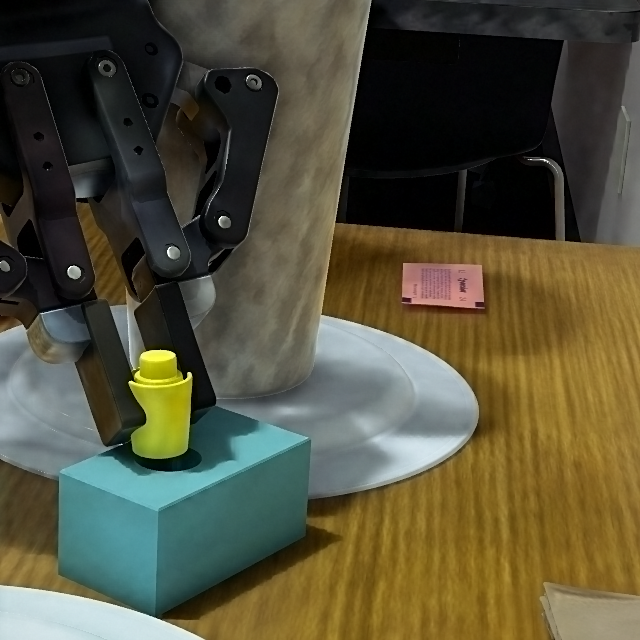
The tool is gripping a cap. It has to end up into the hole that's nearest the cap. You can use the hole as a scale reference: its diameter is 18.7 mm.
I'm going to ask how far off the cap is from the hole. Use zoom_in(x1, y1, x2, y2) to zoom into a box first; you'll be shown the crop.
zoom_in(80, 310, 250, 480)
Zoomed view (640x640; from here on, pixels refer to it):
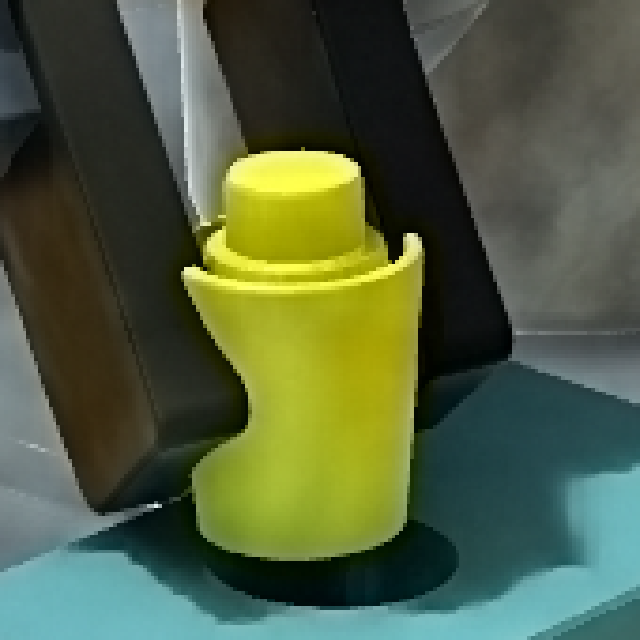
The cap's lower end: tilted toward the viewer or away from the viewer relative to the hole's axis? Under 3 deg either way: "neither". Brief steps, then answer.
If it were straight, the cap would be seen about 67° from end-on
It's seen about 68° from end-on
Its rear end leans 68 - 67 = 1° away from the viewer, so its lower end points toward the viewer
Final answer: neither
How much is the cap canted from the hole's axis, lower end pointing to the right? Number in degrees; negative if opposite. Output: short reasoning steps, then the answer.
Lower end at (302, 522)
20 mm back along its center line: (295, 264)
If it were straight, that would be at (309, 267)
The difference has a component of 14.3 px to the left
At about 13.92 px/mm, that's 14.3 / 13.92 = 1.0 mm
Its rear end leans asin(1.0 / 20) = 3° that way, so its lower end points to the right
Final answer: 3
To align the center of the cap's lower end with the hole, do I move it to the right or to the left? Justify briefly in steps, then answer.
Lower end at (302, 522), hole at (331, 556)
Gap along the axis ≈ 2.8 mm
Pushed straight in, it lands at (301, 557)
Its miss has a component of 30.2 px to the left
Scale that way ≈ 13.69 px/mm
Offset = 30.2 / 13.69 = 2.2 mm
Final answer: Right
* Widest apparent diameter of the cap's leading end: 212 px
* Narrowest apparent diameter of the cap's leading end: 78 px
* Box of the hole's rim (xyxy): [203, 505, 457, 608]
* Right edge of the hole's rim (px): (458, 559)
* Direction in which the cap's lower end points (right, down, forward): [0.00, 0.95, 0.30]
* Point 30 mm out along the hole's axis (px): (343, 172)
